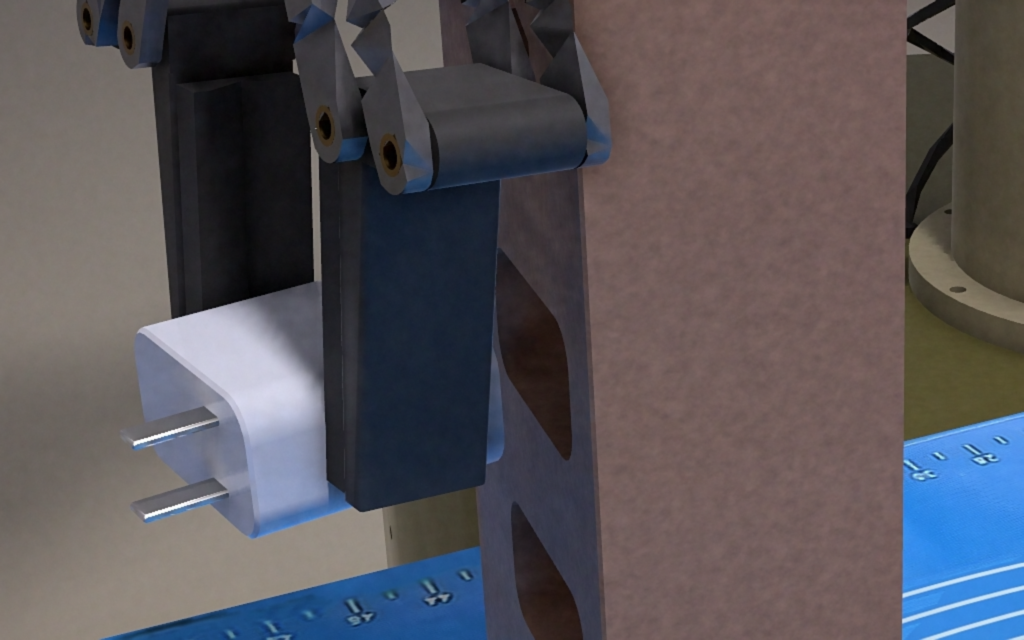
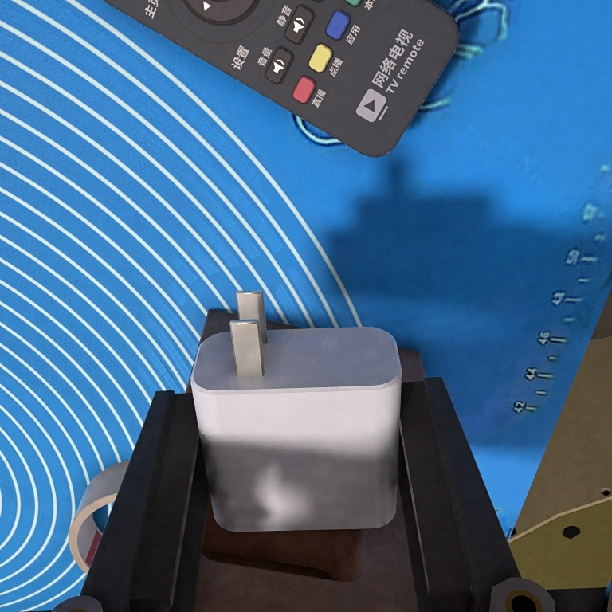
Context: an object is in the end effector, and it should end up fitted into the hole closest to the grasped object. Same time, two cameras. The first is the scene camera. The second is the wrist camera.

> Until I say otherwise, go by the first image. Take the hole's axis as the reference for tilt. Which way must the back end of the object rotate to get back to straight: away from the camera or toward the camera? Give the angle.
Away from the camera, 14°

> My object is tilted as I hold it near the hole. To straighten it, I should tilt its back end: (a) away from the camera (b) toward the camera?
a

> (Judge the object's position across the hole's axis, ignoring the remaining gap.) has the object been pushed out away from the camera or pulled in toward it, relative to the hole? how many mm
pushed out away from the camera, 2.4 mm

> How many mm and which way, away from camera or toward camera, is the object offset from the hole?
2.4 mm away from the camera.

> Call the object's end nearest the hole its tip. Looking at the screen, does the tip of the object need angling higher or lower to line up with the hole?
Lower

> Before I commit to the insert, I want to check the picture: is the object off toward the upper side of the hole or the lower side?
It's off toward the upper side in the picture.

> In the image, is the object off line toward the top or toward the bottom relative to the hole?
Toward the top
